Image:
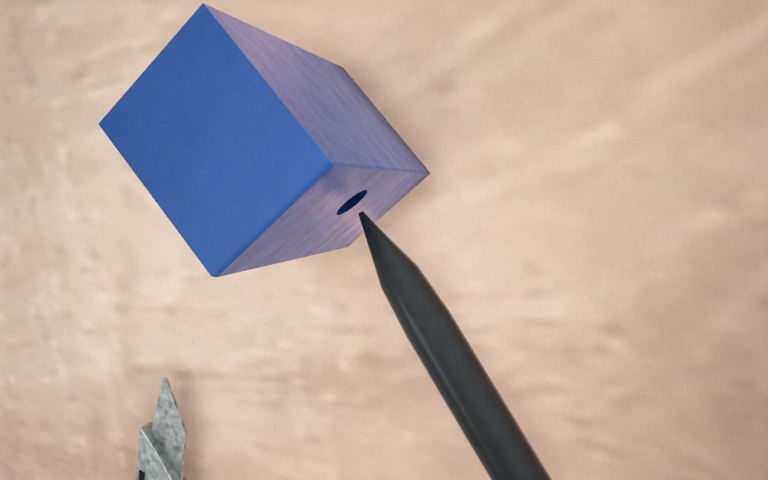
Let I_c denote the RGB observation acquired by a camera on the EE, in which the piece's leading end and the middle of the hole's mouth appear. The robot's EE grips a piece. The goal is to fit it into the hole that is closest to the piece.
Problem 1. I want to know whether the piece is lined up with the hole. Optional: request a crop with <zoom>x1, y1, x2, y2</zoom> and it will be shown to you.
<zoom>310, 180, 490, 360</zoom>
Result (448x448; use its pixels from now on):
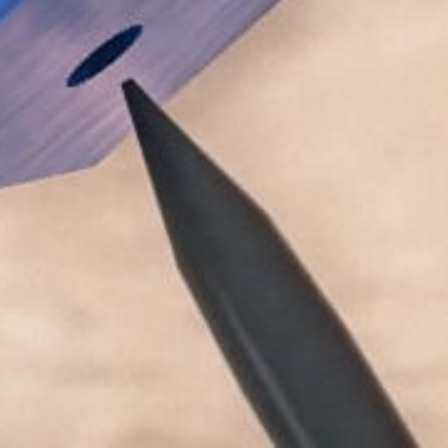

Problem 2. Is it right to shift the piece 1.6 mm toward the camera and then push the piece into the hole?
No. That move goes the wrong way. Swing the piece's rear end 7 degrees right, pivoting on its leading end. Move the piece 1.6 mm away from the camera. Then push it straight in.
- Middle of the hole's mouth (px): (104, 56)
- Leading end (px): (126, 81)
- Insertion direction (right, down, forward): [-0.62, -0.77, 0.15]
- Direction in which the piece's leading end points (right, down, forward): [-0.51, -0.85, 0.16]
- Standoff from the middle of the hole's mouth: 2.9 mm
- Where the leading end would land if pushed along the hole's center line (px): (102, 51)
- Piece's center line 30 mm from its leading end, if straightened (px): (381, 400)
